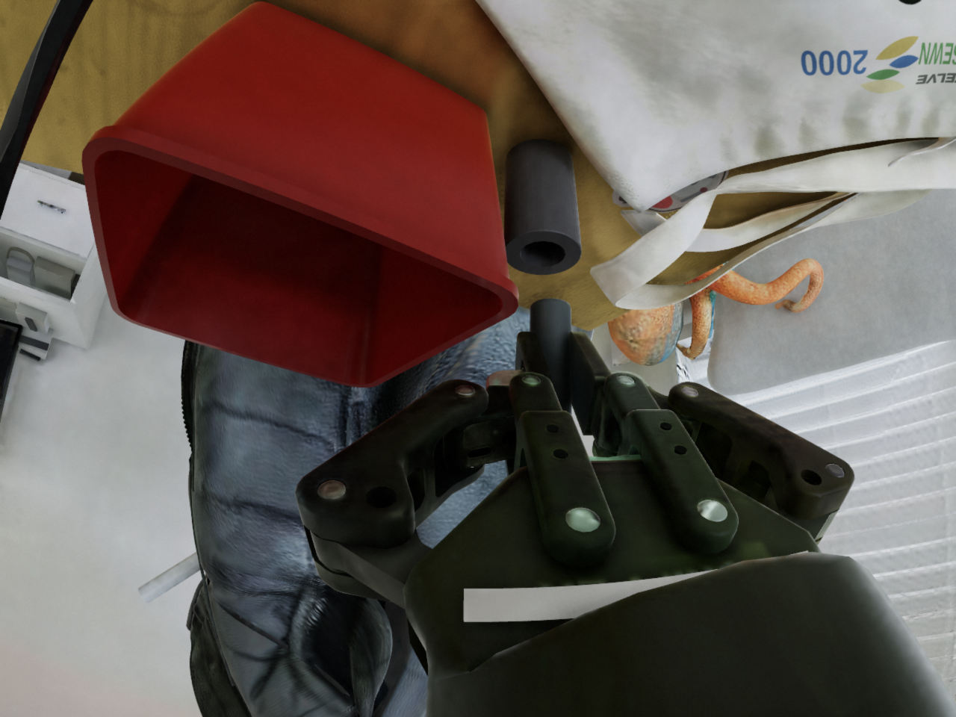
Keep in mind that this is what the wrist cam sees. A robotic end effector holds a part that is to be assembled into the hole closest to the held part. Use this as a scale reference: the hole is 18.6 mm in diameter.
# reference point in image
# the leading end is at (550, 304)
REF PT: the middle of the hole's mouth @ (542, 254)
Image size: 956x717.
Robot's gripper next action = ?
Tilt the part's rear end 8° to the near side, pivoting on its leading end. Move the part 2.6 mm left. Then slide it straight in.
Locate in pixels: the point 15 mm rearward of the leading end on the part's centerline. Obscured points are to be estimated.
(550, 341)
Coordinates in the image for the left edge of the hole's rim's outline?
(519, 255)
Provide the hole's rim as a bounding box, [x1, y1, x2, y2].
[519, 241, 565, 267]
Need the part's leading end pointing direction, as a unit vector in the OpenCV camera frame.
[0.04, -0.97, 0.24]
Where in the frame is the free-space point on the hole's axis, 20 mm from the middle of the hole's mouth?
(543, 296)
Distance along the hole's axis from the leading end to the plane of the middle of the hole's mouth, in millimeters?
23.5 mm
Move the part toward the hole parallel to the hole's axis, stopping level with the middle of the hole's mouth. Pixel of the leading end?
(548, 254)
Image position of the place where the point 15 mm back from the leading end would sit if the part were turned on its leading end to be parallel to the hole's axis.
(551, 339)
